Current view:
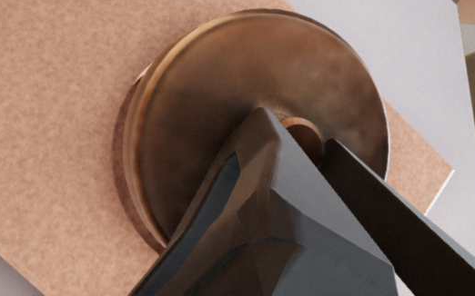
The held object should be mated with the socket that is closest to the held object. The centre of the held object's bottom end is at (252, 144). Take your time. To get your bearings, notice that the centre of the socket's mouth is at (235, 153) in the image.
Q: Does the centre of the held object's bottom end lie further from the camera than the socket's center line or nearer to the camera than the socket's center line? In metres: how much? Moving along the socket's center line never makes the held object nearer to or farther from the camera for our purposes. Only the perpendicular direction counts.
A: Further, 0.0001 m
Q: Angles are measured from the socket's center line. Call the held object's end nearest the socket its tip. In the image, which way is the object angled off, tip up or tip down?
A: Tip up
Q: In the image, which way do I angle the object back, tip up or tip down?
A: Tip down
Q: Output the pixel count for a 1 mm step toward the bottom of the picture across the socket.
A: 3.5
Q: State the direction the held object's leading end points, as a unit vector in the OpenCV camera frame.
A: [-0.38, 0.05, 0.93]
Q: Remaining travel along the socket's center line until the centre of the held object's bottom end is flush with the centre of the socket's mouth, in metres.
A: 0.0141 m
